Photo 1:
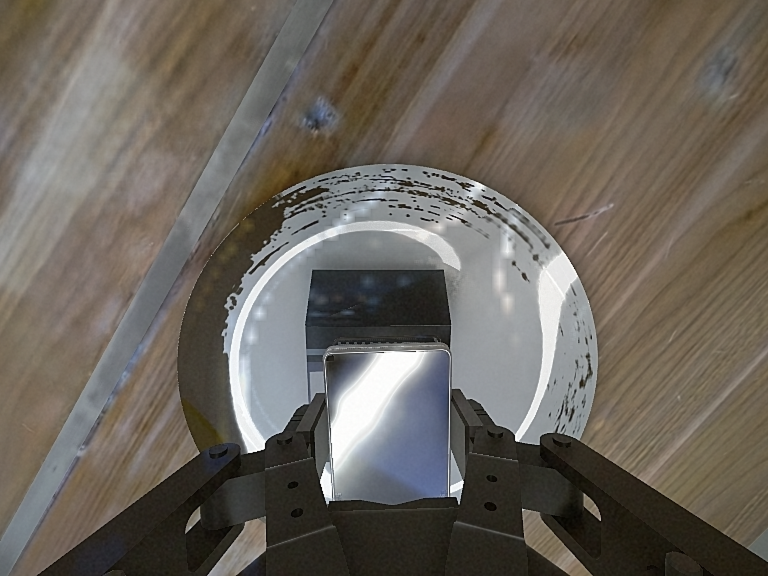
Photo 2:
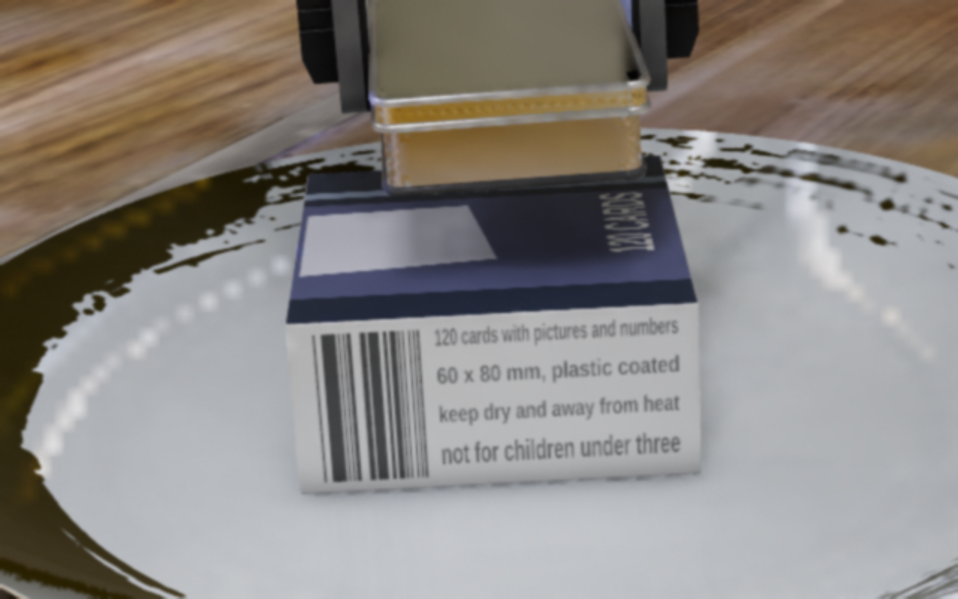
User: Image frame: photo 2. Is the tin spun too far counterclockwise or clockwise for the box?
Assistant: Counterclockwise
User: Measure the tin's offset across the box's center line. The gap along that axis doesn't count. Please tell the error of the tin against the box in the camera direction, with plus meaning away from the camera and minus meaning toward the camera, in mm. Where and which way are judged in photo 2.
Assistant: +5.3 mm
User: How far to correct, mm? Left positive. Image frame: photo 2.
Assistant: 4.7 mm
